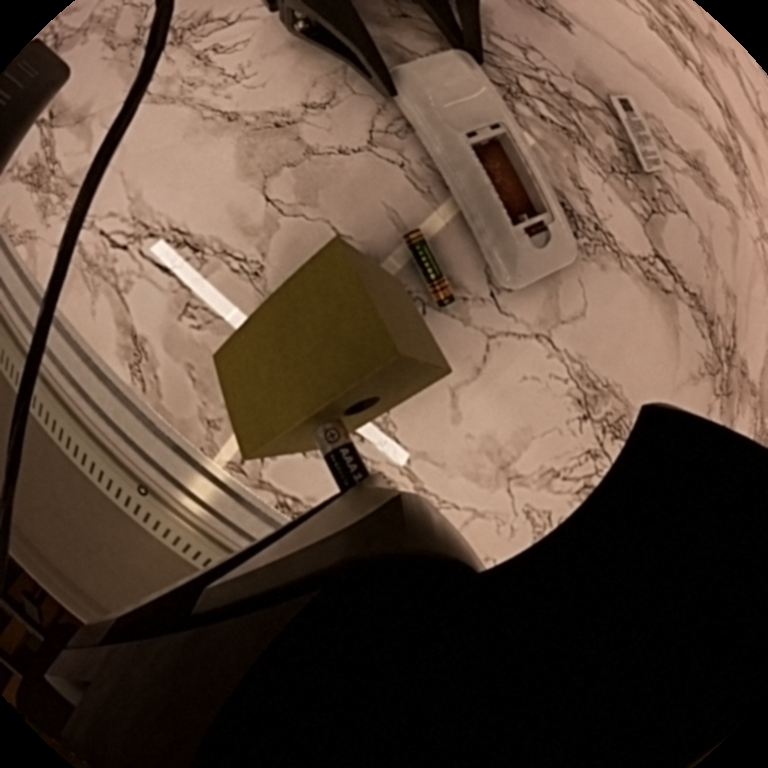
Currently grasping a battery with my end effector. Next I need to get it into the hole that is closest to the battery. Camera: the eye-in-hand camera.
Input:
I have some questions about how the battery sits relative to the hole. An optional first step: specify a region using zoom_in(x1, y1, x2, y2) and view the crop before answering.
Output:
zoom_in(230, 350, 410, 530)
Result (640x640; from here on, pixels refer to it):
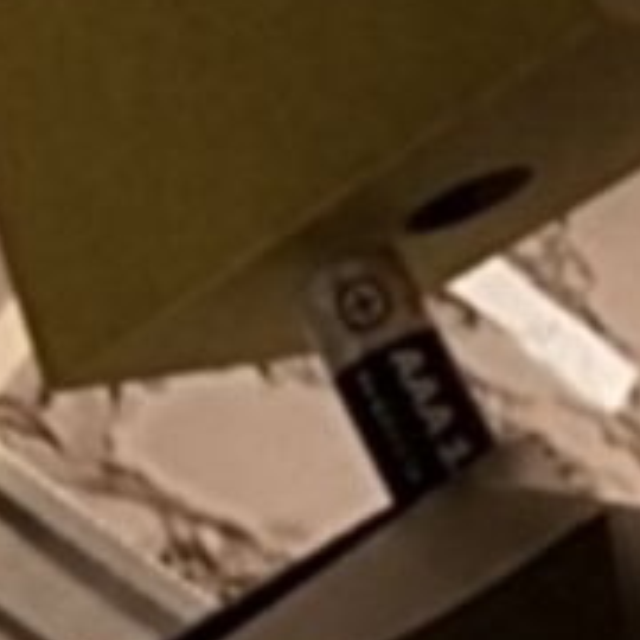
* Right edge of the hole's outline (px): (534, 172)
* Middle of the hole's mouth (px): (468, 201)

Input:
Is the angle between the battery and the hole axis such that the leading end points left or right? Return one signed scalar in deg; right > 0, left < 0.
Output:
-4

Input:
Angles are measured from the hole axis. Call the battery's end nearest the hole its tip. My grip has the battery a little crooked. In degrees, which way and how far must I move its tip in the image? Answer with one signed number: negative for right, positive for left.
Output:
-4°
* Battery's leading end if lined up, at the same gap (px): (479, 224)
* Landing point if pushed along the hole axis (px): (329, 239)
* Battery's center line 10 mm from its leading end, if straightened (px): (385, 371)
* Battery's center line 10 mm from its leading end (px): (391, 367)
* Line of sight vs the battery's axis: 73 deg
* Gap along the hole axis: 2.4 mm

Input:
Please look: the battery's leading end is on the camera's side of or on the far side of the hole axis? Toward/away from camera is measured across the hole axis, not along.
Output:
Camera's side
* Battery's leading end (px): (339, 264)
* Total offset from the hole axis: 14.7 mm
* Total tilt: 5 deg
